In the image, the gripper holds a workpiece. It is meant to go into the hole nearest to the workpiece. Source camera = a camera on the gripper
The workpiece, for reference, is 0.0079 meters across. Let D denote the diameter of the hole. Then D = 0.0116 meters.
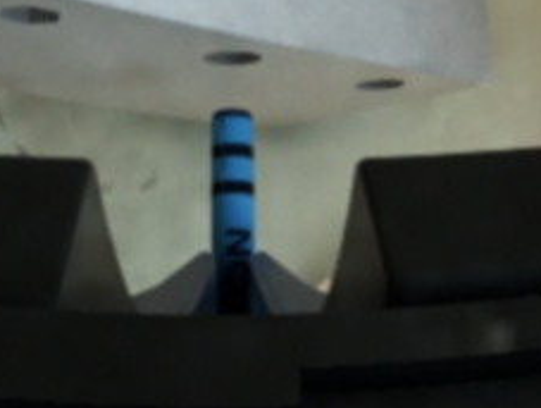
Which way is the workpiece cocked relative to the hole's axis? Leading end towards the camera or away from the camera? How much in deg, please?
9° away
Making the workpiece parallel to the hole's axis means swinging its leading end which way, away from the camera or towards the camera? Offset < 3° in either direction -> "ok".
towards
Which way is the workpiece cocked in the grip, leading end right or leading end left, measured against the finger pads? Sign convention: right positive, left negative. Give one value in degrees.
0
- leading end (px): [232, 113]
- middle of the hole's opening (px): [232, 58]
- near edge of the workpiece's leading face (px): [232, 107]
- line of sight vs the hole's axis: 77°
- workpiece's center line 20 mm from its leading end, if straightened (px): [233, 218]
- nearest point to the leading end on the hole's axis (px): [232, 113]
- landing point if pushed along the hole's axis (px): [231, 58]
